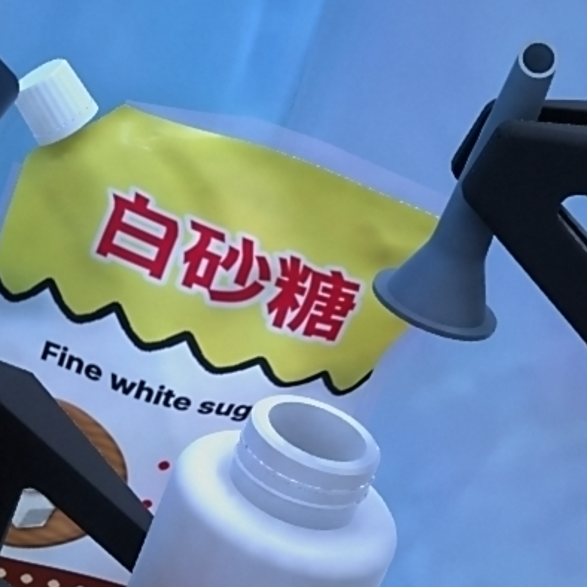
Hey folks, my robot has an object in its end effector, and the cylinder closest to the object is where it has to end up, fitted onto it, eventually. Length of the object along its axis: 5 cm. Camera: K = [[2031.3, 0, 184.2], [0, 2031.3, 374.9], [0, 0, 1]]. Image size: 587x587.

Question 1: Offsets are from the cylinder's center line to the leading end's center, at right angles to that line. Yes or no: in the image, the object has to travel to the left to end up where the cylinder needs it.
Yes
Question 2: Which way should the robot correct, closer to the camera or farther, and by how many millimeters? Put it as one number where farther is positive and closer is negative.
+2 mm
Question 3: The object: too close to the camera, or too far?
Too close
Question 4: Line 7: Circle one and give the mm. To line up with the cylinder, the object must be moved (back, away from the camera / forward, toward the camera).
Back, away from the camera, 2 mm
